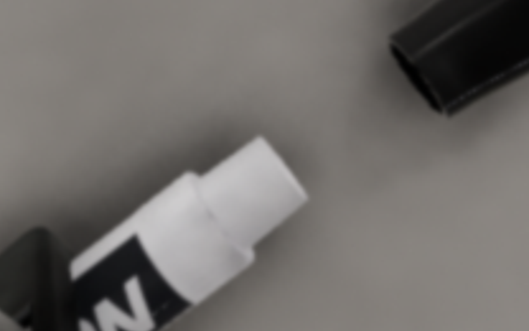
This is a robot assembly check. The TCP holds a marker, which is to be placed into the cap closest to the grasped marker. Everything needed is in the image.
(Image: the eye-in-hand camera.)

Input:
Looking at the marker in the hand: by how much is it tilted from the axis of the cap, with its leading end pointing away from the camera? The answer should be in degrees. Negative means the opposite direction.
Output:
-1

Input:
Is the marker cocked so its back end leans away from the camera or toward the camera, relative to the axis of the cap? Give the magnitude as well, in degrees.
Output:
away, 1°

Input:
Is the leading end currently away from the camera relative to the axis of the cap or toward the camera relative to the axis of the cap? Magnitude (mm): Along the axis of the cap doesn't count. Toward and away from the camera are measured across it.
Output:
Unclear from this view: somewhere between 9.0 mm toward and 3.0 mm away. I'd look again from closer, or from another side.

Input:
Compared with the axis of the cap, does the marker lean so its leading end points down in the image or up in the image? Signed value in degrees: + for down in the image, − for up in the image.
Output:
-4

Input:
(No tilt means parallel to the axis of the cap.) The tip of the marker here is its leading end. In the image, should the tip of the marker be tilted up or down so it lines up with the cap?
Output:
down

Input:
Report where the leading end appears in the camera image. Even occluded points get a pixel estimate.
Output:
(283, 167)

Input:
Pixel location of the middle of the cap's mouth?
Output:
(415, 78)

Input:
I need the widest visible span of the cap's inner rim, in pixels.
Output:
88 px

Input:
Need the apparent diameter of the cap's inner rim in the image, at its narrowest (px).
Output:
12 px

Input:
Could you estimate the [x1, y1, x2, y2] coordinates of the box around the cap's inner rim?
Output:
[389, 43, 442, 114]

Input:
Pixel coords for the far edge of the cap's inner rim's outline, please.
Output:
(411, 81)

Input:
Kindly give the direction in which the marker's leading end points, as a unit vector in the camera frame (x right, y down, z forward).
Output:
[0.78, -0.62, -0.11]

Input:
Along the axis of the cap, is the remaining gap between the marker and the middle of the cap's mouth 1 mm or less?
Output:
no

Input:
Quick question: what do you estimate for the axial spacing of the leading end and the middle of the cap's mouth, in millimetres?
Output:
24.5 mm

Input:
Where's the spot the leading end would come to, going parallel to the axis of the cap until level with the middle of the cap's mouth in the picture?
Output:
(418, 77)
